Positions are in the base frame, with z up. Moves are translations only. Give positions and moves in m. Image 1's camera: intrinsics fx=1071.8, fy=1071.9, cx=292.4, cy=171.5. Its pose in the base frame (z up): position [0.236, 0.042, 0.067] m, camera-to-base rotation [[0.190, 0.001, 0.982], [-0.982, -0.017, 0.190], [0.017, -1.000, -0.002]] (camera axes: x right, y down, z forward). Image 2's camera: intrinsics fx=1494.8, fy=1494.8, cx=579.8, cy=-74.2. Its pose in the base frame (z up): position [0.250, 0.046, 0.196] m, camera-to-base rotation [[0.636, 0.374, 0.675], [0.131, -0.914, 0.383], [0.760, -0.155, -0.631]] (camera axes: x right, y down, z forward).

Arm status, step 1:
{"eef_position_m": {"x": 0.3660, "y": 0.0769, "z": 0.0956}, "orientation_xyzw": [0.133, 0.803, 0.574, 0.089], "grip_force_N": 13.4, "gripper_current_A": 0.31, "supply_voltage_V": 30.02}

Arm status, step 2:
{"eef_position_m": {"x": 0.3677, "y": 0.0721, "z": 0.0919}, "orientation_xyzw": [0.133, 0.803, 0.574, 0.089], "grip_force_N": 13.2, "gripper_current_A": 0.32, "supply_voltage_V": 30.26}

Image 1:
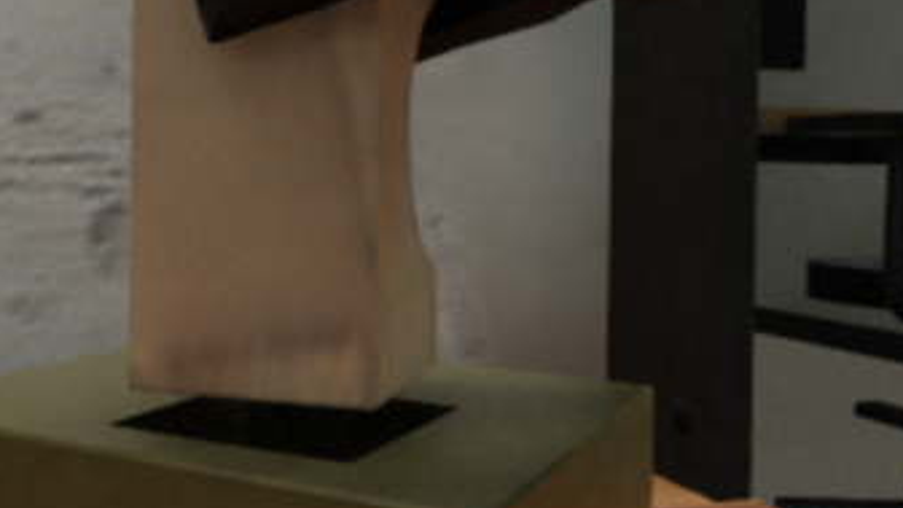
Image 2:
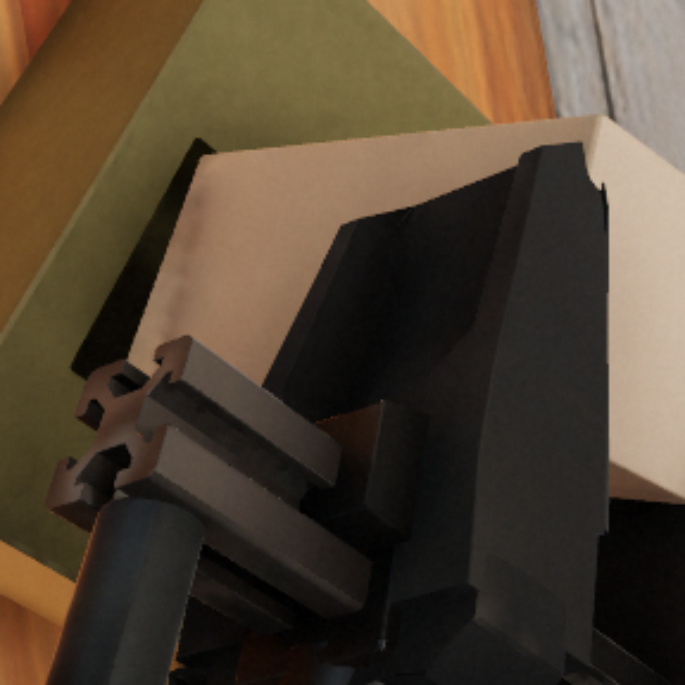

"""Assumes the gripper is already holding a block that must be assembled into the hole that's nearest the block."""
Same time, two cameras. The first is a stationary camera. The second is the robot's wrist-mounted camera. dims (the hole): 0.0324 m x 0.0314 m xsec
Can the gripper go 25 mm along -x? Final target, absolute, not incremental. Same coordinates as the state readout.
{"x": 0.3427, "y": 0.0721, "z": 0.0919}

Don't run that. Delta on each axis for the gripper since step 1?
{"x": 0.0017, "y": -0.0048, "z": -0.0037}
